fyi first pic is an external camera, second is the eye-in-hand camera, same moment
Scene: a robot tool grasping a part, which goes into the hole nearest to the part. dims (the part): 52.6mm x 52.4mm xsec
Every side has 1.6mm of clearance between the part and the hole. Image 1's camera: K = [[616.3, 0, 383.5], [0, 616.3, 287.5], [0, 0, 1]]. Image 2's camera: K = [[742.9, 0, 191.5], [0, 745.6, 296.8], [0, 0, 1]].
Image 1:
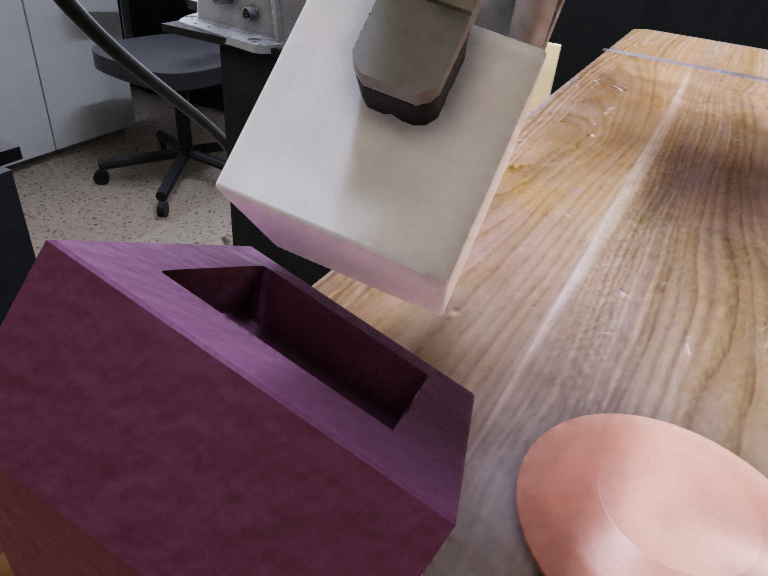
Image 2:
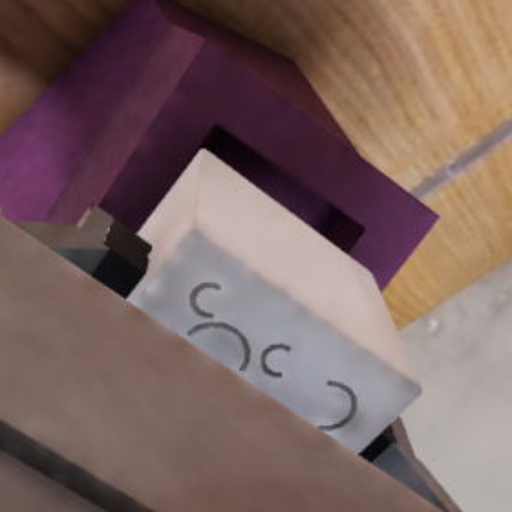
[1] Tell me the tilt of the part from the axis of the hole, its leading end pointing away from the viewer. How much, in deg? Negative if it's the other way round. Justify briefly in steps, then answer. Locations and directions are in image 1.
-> If it were straight, the part would be seen about 82° from end-on
It's seen about 98° from end-on
Its tail end leans 98 - 82 = 16° away from the viewer, so its leading end points toward the viewer
Answer: -16
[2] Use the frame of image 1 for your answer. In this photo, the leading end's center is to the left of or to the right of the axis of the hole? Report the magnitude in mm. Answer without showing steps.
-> 3.0 mm left
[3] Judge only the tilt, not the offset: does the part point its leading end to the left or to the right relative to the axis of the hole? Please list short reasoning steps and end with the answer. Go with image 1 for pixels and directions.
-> Leading end at [344, 261]
30 mm back along its center line: [394, 152]
If it were straight, that would be at [410, 154]
The difference has a component of 14.9 px to the left
At about 4.14 px/mm, that's 14.9 / 4.14 = 3.6 mm
Its tail end leans asin(3.6 / 30) = 7° that way, so its leading end points to the right
Answer: right
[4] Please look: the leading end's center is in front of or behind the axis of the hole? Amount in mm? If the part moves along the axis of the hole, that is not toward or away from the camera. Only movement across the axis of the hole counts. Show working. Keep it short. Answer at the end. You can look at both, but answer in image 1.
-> Image 1: leading end at [344, 261], hole at [316, 331]
Image 2: leading end at [223, 290], hole at [235, 263]
Let g be the gap along the axis, d the offset away from image 1's camera, and s the offset to the right in image 1
s ≈ -3.0 mm
In image 1 it looks 17.9 mm out along the axis: 0.97 g + 0.26 d = 17.9
In image 2 it looks 3.5 mm out along the axis: 0.49 g - 0.76 d - 0.42 s = 3.5
Solving: g = 16.4 mm, d = 7.6 mm
Answer: 7.6 mm behind
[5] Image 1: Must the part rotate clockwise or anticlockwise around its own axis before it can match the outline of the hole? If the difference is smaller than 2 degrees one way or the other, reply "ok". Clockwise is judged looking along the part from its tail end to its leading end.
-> ok
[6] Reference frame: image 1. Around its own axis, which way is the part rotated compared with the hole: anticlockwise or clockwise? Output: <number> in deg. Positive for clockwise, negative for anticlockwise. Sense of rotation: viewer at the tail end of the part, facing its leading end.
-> 1
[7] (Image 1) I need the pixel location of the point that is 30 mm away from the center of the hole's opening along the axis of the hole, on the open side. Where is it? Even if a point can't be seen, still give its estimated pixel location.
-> [383, 222]
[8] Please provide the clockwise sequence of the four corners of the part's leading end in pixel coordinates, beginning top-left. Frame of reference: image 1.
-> [212, 185], [446, 284], [441, 317], [275, 245]
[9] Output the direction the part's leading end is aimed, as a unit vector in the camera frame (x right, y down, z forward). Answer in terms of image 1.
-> [-0.41, 0.91, -0.13]
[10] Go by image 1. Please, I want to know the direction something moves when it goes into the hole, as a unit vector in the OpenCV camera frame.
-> [-0.53, 0.84, 0.14]
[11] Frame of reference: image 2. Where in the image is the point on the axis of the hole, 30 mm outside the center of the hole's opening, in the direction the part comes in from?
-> [274, 312]
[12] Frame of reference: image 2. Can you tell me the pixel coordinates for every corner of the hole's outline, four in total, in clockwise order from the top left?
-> [214, 122], [367, 228], [251, 382], [94, 301]
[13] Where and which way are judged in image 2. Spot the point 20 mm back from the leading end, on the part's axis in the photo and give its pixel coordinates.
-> [223, 328]
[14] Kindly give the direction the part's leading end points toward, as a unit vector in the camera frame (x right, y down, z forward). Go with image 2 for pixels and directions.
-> [0.04, -0.43, 0.90]
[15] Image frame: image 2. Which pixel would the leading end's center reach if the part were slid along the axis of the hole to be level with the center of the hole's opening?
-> [205, 265]
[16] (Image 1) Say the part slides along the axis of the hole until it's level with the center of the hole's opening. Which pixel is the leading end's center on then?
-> [309, 317]
